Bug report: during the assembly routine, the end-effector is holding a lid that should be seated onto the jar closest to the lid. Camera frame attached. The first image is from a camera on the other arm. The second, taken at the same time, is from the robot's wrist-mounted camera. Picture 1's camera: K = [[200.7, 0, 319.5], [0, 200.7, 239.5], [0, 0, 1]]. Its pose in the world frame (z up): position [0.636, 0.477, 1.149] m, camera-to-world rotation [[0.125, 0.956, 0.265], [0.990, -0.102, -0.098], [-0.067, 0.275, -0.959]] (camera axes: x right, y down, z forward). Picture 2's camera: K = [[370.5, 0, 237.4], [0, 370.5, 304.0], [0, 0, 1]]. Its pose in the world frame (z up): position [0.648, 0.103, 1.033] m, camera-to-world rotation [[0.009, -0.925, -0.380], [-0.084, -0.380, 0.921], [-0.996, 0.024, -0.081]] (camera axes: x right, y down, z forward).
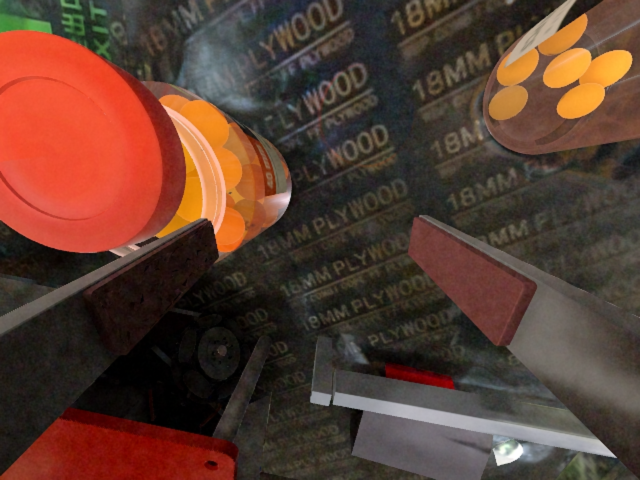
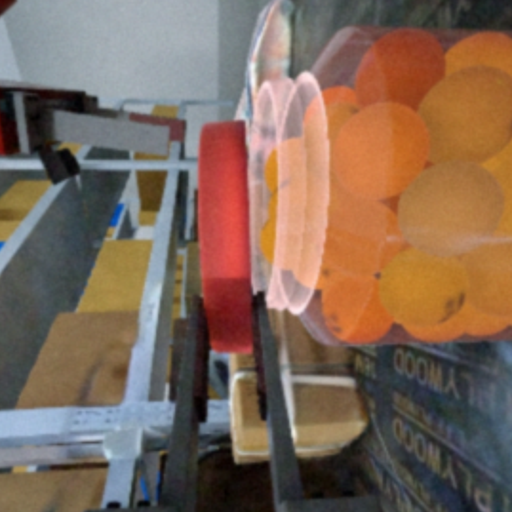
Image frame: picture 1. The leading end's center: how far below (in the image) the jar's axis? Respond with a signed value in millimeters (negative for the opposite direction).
-18.7
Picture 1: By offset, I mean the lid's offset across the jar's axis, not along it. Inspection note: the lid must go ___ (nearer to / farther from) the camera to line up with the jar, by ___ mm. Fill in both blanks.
Nearer to, 13.5 mm
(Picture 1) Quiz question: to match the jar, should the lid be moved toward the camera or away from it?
Toward it
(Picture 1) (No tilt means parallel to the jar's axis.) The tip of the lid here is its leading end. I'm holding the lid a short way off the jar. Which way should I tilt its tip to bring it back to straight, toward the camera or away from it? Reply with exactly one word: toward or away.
toward
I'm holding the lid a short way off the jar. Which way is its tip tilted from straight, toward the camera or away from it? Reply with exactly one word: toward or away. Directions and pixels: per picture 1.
away
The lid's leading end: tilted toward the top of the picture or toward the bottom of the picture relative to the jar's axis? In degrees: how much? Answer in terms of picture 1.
3.3° down
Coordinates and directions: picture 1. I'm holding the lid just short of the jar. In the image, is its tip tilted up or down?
Down
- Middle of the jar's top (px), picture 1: (128, 187)
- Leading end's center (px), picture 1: (94, 159)
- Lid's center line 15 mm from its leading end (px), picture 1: (68, 155)
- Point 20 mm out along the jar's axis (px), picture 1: (99, 188)
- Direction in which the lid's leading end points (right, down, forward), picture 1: [-0.01, -0.22, 0.98]
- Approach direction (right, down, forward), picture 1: [0.07, -0.27, 0.96]
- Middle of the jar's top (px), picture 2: (258, 203)
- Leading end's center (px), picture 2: (247, 242)
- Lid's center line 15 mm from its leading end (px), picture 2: (221, 243)
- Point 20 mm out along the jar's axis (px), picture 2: (224, 203)
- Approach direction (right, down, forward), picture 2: [1.00, -0.02, 0.08]
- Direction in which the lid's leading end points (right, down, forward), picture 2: [1.00, -0.03, -0.01]
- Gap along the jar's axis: 7.2 mm
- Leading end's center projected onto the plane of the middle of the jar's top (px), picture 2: (260, 242)
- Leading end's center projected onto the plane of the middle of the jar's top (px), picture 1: (105, 160)
